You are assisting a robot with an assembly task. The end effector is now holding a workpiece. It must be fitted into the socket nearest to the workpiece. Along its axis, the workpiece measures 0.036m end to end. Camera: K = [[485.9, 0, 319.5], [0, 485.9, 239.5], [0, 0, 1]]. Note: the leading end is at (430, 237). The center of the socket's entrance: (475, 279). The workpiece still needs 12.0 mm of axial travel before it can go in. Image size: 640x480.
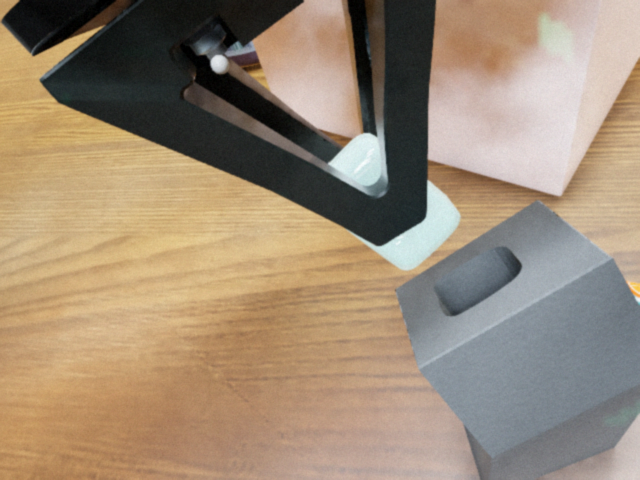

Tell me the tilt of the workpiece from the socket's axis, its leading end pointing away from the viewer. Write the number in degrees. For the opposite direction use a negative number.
+11

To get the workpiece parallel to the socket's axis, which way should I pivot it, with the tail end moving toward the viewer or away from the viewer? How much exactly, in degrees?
Away, 11 degrees

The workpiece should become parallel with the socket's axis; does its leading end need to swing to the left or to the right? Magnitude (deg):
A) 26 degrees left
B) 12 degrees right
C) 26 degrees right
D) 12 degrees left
D

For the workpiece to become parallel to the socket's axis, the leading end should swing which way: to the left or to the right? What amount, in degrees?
Left, 12 degrees

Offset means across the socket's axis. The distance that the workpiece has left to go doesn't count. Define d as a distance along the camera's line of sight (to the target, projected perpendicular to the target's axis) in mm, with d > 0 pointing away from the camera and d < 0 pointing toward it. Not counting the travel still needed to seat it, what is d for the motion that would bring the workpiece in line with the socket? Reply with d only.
-12

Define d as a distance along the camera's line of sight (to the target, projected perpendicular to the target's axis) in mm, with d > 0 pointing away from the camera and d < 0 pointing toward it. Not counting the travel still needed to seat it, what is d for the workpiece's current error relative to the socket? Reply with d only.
12

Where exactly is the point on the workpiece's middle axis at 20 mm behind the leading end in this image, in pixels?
(382, 198)

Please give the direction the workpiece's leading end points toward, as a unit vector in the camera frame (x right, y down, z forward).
[0.74, 0.51, 0.44]

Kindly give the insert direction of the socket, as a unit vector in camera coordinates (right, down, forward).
[0.60, 0.73, 0.33]

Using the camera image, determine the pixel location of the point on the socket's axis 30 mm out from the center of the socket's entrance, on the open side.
(415, 193)

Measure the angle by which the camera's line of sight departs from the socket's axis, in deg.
57 degrees

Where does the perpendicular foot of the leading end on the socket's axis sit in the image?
(452, 246)

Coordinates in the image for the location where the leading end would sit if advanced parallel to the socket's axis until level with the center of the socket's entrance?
(451, 267)
